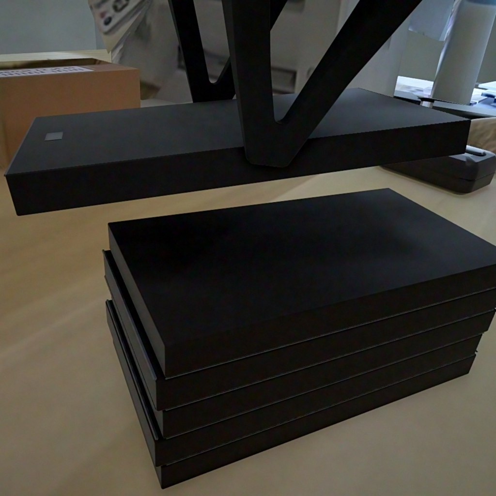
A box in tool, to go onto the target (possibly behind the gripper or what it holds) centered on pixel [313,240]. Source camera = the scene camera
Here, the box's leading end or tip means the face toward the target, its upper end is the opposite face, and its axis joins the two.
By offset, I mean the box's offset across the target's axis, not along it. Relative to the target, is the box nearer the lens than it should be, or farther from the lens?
Farther

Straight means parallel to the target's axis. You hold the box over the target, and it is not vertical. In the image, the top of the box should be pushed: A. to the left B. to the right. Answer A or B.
B

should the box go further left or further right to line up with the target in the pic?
further right

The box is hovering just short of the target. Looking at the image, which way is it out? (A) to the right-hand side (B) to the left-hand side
B

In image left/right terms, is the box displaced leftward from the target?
Yes
